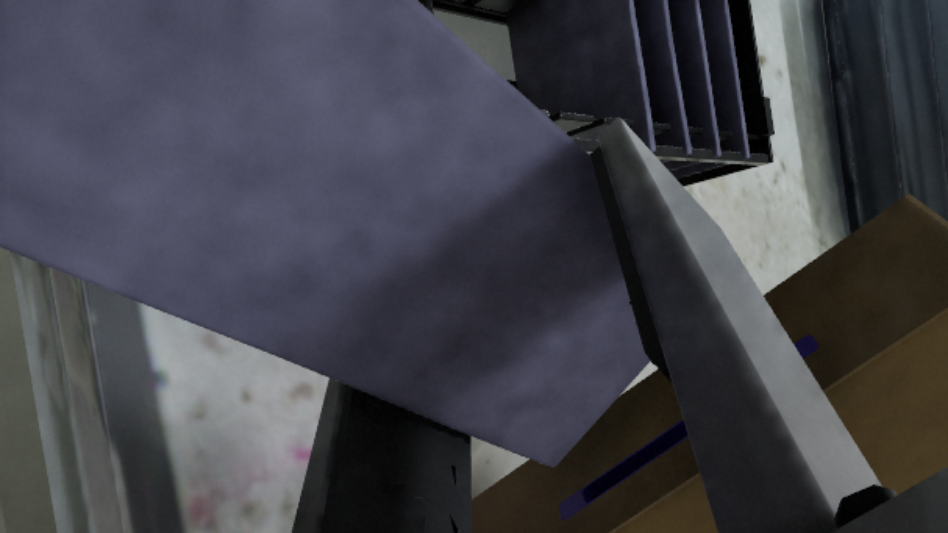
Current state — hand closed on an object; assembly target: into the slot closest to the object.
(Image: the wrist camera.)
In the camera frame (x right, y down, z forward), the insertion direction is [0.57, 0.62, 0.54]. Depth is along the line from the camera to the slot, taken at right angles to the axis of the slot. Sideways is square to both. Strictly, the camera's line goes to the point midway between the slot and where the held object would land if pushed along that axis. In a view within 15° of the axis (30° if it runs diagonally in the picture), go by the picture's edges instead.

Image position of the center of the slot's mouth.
[683, 429]
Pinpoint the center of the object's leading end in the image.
[635, 373]
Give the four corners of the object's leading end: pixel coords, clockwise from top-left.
[718, 272], [727, 280], [555, 469], [549, 460]
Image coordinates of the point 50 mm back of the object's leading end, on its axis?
[429, 246]
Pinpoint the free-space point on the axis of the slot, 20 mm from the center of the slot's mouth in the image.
[625, 366]
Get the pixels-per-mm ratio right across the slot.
5.2
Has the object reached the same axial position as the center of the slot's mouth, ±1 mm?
No
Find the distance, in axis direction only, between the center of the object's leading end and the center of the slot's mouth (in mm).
17.0 mm
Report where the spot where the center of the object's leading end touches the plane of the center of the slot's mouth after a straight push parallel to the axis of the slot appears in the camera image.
[683, 425]
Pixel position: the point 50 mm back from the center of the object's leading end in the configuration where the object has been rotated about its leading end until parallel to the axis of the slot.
[450, 169]
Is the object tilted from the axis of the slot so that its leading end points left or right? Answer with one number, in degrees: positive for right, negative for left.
11
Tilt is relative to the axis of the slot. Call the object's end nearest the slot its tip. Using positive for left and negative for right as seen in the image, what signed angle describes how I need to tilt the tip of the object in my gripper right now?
11°
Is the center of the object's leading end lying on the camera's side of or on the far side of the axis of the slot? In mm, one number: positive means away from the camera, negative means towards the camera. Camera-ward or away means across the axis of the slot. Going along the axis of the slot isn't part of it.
0.6
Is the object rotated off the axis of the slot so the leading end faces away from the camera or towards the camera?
Away
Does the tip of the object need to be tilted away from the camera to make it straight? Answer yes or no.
no
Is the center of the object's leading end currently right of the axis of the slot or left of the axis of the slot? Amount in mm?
Right, 0.6 mm
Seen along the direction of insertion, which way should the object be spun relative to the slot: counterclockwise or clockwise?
It should be spun clockwise.
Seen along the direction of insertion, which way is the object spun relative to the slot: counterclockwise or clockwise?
It's spun counterclockwise.
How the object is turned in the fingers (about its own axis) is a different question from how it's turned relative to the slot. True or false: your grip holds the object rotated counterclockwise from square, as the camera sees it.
True
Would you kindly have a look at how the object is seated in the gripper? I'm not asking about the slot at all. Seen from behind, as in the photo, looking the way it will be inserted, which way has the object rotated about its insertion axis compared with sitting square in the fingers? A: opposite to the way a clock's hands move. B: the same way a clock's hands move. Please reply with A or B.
A
